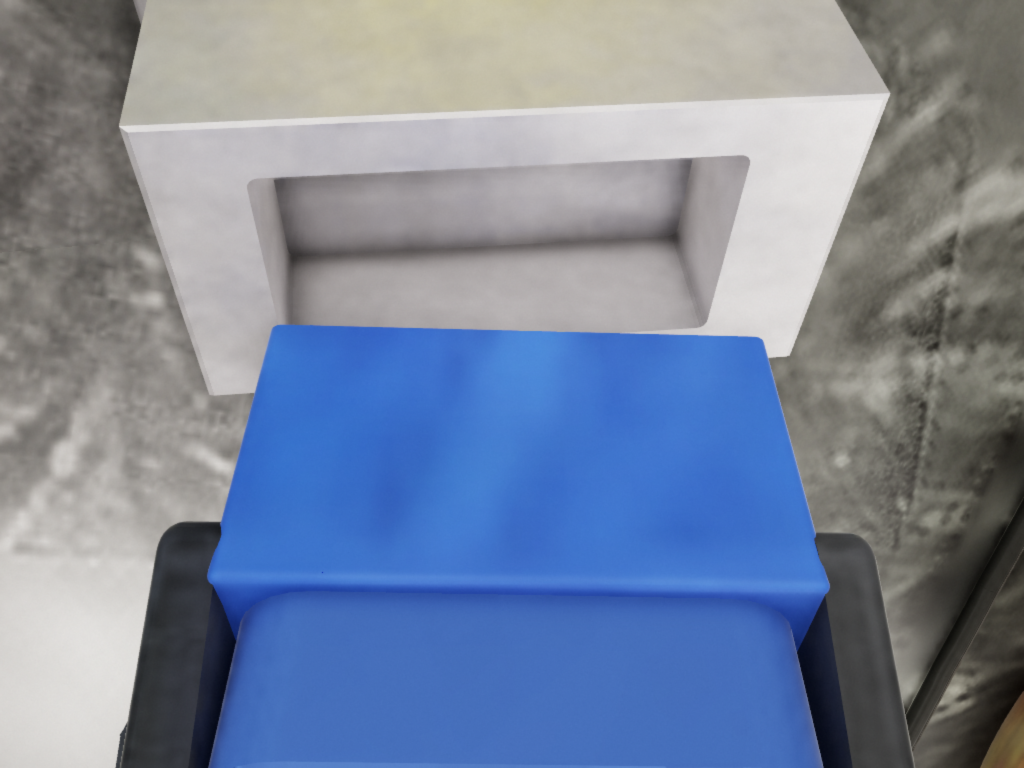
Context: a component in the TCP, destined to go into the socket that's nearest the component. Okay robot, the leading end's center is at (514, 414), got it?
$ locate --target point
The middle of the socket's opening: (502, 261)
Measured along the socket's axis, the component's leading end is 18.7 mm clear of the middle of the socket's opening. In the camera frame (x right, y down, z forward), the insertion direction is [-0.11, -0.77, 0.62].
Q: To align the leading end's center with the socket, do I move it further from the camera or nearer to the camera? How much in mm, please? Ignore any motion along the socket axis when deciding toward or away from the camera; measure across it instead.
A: 11 mm nearer
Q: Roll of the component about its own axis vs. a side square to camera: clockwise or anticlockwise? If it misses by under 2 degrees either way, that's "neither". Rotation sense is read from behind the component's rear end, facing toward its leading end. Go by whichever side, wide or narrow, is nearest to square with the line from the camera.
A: clockwise
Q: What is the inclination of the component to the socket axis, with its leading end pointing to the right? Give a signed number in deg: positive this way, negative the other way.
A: 6
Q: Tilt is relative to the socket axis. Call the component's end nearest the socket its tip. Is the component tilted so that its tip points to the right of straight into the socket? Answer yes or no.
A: yes
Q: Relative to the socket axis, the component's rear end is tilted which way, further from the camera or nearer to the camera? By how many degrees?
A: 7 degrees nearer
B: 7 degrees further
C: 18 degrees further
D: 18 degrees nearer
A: A
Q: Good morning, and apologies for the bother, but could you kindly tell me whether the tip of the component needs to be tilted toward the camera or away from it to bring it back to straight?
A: Toward
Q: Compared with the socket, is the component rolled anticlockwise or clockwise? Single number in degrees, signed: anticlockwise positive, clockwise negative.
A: -1
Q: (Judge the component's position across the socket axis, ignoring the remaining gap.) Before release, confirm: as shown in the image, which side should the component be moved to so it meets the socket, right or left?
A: Right
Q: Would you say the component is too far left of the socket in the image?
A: Yes
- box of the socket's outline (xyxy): [244, 154, 752, 354]
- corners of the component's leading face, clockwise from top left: (269, 323), (765, 335), (720, 491), (298, 482)
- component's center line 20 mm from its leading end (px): (515, 532)
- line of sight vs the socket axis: 44 degrees
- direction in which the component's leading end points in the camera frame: [0.00, -0.70, 0.71]
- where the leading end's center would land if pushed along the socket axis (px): (500, 315)
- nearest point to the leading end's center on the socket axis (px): (517, 362)
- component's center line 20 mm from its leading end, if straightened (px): (533, 541)
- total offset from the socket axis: 11 mm
